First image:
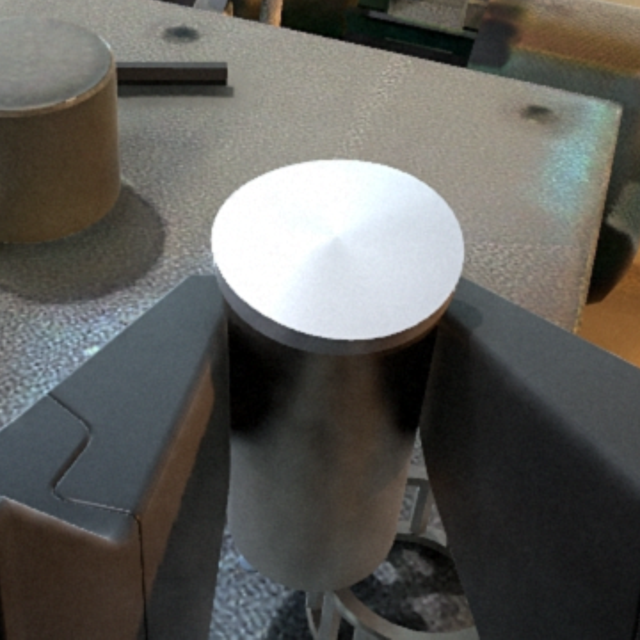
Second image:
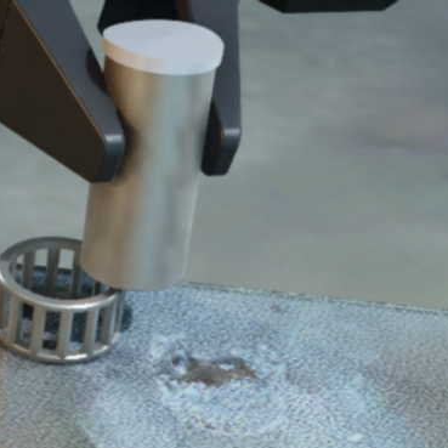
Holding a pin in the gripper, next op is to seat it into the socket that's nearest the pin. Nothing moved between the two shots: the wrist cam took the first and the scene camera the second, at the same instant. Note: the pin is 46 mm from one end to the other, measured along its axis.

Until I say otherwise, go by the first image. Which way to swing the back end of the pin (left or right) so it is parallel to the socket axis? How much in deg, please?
Right, 1°
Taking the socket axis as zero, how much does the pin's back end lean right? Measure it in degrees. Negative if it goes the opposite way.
-1
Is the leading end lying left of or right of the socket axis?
Left
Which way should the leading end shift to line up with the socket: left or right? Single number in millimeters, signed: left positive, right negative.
-13.1
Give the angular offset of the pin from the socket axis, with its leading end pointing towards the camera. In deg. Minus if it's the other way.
-6
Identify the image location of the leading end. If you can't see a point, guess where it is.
(311, 513)
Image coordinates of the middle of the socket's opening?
(421, 549)
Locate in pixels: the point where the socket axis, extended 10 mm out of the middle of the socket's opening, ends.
(435, 496)
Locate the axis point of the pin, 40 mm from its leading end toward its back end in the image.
(332, 282)
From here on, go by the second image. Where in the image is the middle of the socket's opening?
(62, 270)
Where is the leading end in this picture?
(131, 269)
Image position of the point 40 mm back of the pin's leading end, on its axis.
(159, 69)
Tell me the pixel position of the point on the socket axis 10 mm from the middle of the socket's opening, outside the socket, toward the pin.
(67, 224)
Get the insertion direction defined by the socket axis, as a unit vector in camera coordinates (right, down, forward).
[-0.08, 0.82, 0.57]
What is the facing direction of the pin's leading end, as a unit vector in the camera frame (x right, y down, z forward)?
[-0.09, 0.87, 0.48]
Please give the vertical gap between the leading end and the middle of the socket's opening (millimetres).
1.1 mm
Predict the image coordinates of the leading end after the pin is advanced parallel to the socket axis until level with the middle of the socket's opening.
(131, 274)
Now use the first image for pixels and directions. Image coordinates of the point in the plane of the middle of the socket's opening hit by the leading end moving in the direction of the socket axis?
(310, 519)
